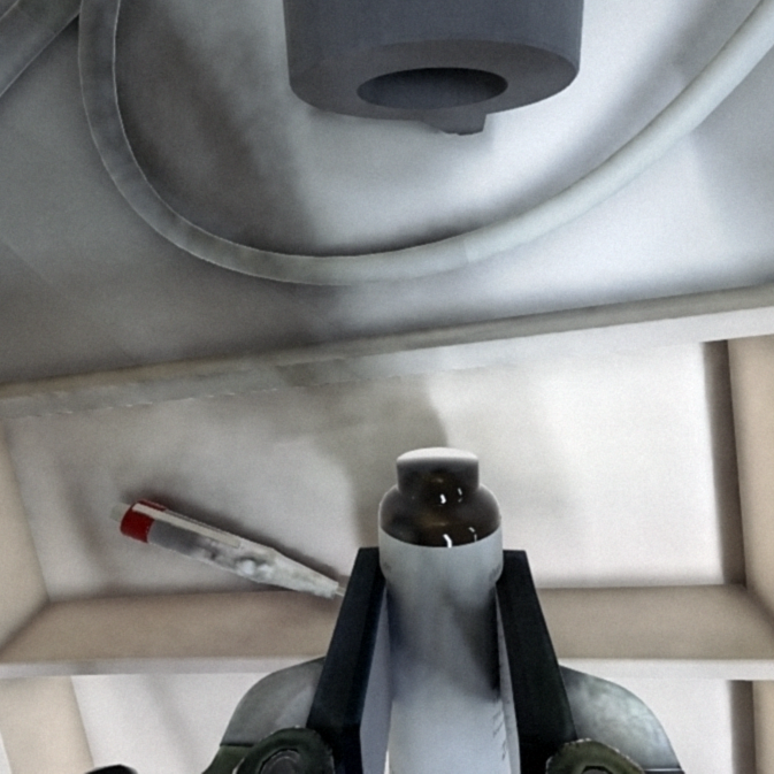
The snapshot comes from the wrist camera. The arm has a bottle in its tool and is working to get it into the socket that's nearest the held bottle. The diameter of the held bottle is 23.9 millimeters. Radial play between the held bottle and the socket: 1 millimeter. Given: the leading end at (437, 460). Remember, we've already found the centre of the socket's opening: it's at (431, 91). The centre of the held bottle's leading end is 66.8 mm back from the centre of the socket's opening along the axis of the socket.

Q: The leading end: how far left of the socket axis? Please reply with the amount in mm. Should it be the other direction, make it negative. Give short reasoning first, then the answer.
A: Leading end at (437, 460), socket at (431, 91)
Gap along the axis ≈ 66.8 mm
Pushed straight in, it lands at (433, 78)
Its miss has a component of 2.0 px right
Scale that way ≈ 6.07 px/mm
Offset = 2.0 / 6.07 = 0.3 mm
So: -0.3
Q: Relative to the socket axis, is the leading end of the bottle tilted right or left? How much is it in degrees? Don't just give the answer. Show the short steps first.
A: Leading end at (437, 460)
50 mm back along its center line: (446, 707)
If it were straight, that would be at (439, 662)
The difference has a component of 6.7 px right
At about 4.76 px/mm, that's 6.7 / 4.76 = 1.4 mm
Its tail end leans asin(1.4 / 50) = 2° that way, so its leading end points left
So: 2° left
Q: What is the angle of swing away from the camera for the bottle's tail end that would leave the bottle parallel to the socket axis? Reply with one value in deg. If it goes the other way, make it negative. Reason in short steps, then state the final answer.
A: Leading end at (437, 460)
50 mm back along its center line: (446, 707)
If it were straight, that would be at (439, 662)
The difference has a component of 48.7 px closer to the camera
At about 4.79 px/mm, that's 48.7 / 4.79 = 10.2 mm
Its tail end leans asin(10.2 / 50) = 12° that way, so its leading end points farther from the camera
So: +12
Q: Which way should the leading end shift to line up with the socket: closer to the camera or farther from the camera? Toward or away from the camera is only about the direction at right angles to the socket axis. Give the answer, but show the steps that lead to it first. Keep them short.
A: Leading end at (437, 460), socket at (431, 91)
Gap along the axis ≈ 66.8 mm
Pushed straight in, it lands at (433, 78)
Its miss has a component of 12.6 px closer to the camera
Scale that way ≈ 1.71 px/mm
Offset = 12.6 / 1.71 = 7.4 mm
So: farther
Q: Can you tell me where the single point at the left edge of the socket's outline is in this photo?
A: (357, 95)
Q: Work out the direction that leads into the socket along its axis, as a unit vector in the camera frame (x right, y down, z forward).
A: [-0.03, -0.97, -0.25]
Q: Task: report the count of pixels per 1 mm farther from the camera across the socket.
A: 1.6
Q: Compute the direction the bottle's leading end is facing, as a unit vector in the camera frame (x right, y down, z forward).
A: [-0.04, -1.00, -0.05]
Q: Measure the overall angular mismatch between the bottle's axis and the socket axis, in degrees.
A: 12
